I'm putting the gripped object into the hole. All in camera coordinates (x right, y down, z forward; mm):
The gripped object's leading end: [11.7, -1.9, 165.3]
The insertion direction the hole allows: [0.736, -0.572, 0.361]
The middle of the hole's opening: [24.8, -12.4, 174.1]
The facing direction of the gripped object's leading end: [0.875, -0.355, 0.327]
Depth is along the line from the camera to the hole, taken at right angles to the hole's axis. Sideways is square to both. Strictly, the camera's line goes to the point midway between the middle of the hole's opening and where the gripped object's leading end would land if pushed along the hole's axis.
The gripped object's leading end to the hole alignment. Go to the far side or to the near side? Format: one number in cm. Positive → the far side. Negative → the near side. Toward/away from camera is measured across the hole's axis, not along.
0.22
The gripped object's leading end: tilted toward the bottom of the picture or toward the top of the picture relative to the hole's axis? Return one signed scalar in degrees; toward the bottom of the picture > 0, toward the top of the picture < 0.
15
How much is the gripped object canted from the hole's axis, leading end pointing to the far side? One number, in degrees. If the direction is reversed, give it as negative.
-1
